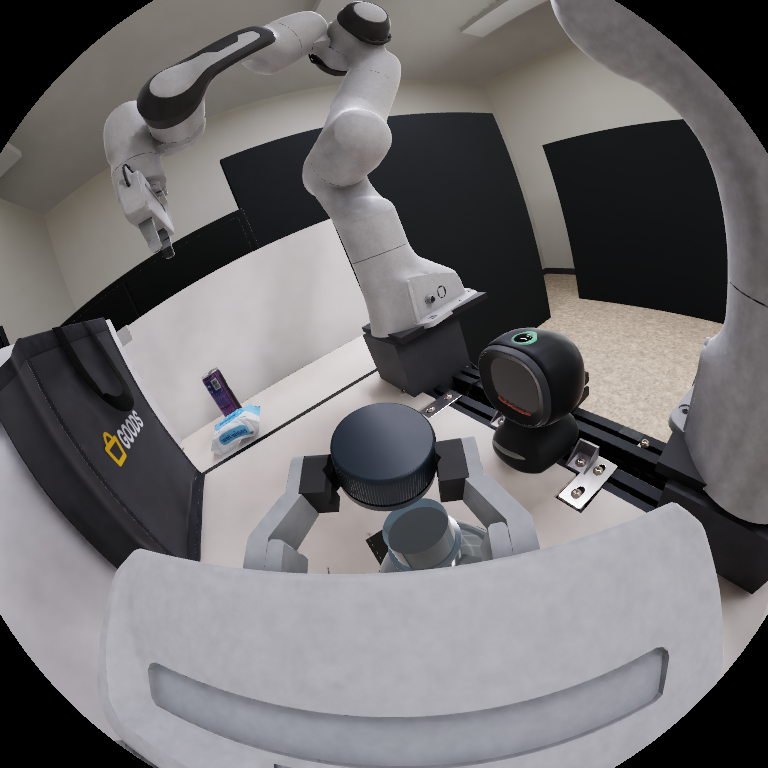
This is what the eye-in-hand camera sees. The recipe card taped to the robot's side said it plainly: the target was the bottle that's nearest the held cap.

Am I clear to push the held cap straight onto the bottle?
Not yet. Tilt the held cap's rear end 11 degrees left and 15 degrees to the far side, pivoting on its bottom. Move the held cap 1.6 mm to the near side. Then push it straight on.
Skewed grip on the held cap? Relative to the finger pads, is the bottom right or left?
left
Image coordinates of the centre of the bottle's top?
(414, 524)
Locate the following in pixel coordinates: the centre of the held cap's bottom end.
(386, 468)
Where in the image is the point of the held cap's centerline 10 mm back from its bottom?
(384, 453)
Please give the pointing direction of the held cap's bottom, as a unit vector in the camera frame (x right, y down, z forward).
[0.09, 0.78, 0.62]
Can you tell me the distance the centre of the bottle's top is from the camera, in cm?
15.1 cm
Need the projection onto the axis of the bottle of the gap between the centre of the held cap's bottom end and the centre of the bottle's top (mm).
38.6
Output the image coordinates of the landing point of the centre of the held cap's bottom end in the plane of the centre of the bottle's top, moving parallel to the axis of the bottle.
(414, 521)
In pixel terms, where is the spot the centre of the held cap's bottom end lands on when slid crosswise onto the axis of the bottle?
(385, 471)
